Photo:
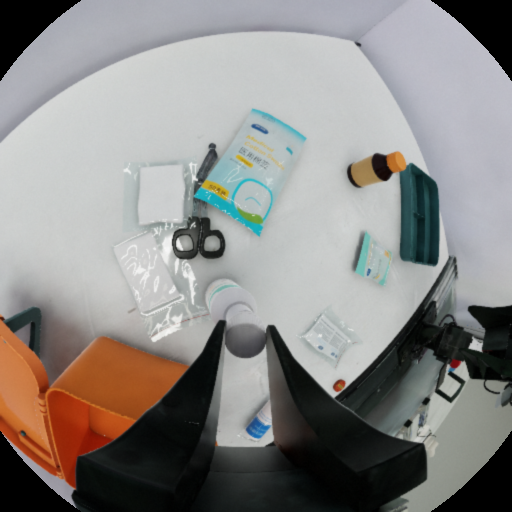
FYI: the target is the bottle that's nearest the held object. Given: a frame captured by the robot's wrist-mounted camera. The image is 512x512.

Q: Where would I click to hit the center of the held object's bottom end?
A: (245, 329)

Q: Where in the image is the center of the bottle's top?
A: (244, 323)

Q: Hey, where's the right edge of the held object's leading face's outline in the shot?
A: (264, 328)

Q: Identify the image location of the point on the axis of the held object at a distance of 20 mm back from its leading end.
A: (245, 341)

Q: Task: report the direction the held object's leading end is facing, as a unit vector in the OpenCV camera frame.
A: [-0.07, -0.07, 1.00]

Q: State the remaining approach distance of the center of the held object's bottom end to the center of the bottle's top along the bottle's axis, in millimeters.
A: 14.9 mm

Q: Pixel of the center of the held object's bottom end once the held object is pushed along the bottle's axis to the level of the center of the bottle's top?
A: (239, 322)

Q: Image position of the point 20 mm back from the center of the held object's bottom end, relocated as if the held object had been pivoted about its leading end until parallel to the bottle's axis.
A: (253, 340)

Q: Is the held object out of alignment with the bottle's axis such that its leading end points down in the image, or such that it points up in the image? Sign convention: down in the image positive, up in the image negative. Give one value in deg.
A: -1

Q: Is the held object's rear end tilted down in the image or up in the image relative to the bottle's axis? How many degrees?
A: Down, 1°

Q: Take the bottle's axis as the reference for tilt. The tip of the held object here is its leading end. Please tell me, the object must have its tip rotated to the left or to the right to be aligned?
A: To the left.

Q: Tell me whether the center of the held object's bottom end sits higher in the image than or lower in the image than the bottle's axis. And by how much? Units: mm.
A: Higher, 1.6 mm

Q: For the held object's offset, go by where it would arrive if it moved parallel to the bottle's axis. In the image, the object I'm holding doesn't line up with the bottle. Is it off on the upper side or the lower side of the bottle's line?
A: upper

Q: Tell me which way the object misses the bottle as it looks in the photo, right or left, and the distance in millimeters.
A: Left, 3.8 millimeters
